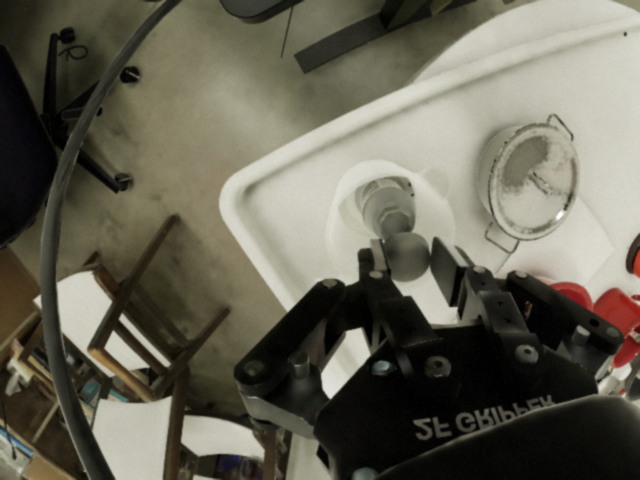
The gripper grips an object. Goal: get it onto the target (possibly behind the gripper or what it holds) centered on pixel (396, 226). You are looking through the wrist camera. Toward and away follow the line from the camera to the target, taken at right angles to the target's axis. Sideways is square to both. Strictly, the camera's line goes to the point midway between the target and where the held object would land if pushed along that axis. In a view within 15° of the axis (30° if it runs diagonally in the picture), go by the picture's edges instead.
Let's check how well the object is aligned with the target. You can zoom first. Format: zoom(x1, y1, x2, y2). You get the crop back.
zoom(340, 190, 450, 300)
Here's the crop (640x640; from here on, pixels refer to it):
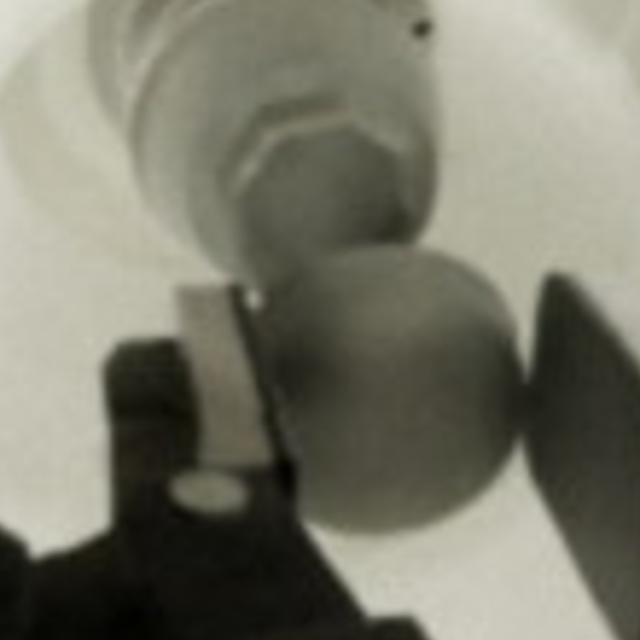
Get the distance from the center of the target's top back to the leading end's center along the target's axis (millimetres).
29.1
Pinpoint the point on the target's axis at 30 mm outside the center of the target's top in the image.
(385, 329)
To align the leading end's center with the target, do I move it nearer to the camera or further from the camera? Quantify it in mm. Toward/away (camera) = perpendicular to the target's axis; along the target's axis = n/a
4.6 mm nearer
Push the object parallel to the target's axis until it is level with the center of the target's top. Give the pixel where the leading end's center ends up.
(319, 256)
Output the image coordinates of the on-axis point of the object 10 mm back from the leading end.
(392, 437)
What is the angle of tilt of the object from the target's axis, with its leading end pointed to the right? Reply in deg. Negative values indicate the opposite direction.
4
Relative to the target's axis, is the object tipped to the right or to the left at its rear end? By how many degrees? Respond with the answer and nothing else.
4° left
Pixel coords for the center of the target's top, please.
(326, 211)
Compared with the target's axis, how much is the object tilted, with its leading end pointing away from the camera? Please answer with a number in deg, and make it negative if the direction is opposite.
-7
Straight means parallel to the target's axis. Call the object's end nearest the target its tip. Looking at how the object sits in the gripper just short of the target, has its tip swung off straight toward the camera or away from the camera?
Its tip has swung 7° toward the camera.
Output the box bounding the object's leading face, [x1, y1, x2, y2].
[223, 245, 519, 494]
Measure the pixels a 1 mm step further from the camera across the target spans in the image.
8.2
